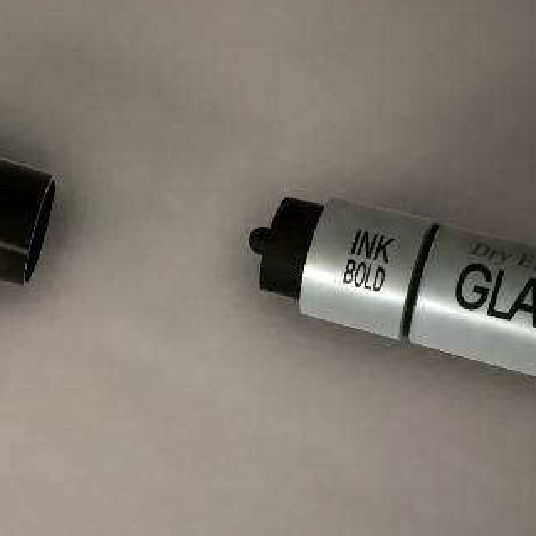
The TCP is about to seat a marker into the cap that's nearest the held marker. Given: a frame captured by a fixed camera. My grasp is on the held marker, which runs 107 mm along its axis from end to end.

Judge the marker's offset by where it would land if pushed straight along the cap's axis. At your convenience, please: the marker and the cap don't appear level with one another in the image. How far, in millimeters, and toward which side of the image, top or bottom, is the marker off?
Toward the top, 6.6 mm
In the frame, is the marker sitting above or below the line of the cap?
Above
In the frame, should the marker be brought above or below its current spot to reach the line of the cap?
Below
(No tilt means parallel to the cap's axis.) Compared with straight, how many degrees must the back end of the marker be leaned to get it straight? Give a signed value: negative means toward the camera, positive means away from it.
+15.2°
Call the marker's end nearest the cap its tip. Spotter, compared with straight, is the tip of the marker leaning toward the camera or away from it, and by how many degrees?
Away from the camera, 15.2°
